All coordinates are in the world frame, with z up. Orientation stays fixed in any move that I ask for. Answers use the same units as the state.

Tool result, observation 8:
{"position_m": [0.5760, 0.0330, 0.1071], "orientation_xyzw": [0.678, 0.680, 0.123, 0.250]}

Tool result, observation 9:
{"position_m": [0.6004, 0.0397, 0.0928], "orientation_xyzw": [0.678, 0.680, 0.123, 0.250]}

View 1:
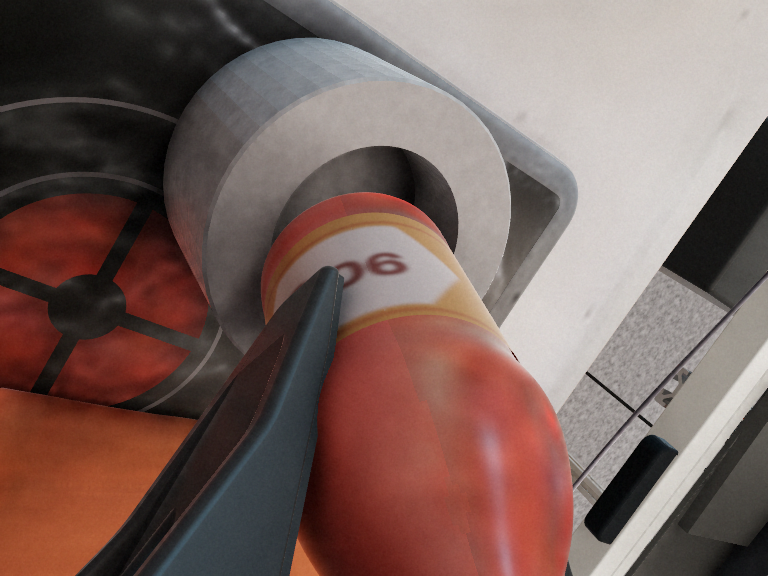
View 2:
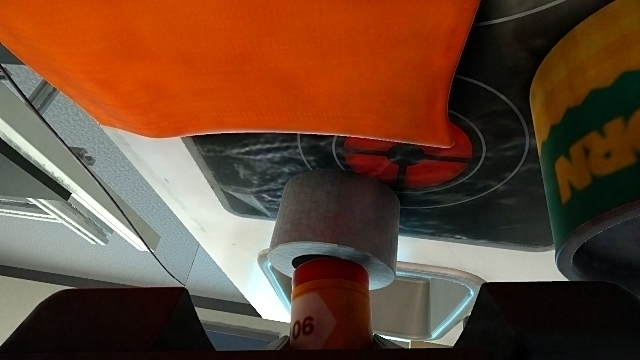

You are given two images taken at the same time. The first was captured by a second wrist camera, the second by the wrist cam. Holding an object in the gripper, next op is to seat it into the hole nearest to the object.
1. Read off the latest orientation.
[0.678, 0.680, 0.123, 0.250]
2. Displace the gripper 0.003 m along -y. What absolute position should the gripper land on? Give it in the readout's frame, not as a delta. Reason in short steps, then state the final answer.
Now at [0.6004, 0.0397, 0.0928]
Move by [0.0000, -0.0030, 0.0000]
x: 0.6004 + 0.0000 = 0.6004
y: 0.0397 - 0.0030 = 0.0367
z: 0.0928 + 0.0000 = 0.0928
Answer: [0.6004, 0.0367, 0.0928]
